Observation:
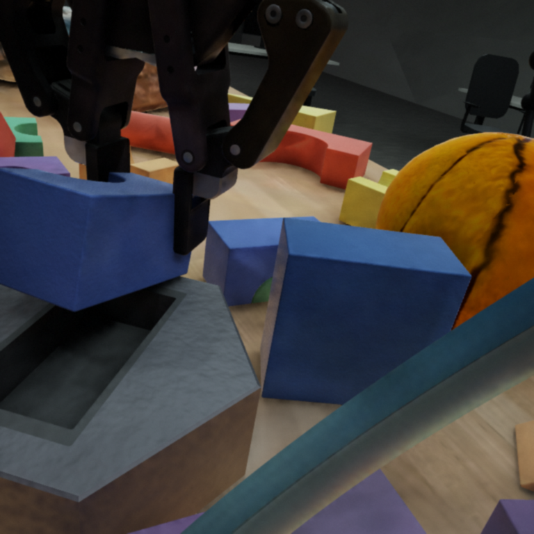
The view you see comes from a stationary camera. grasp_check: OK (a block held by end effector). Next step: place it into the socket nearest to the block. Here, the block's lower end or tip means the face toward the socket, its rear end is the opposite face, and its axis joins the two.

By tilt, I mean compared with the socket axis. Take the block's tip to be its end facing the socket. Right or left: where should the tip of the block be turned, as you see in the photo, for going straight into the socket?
right
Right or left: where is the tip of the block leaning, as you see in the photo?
left
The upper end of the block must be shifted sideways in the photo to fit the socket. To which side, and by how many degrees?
Left, 9°
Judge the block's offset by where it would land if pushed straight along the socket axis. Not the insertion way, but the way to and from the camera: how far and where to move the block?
25.6 mm closer to the camera
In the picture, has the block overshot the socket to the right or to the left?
It has overshot to the right.
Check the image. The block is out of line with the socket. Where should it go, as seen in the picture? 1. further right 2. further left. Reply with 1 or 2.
2
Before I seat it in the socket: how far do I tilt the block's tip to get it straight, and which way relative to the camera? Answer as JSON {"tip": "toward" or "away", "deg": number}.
{"tip": "away", "deg": 12}
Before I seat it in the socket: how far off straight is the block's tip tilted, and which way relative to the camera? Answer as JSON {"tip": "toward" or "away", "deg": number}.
{"tip": "toward", "deg": 12}
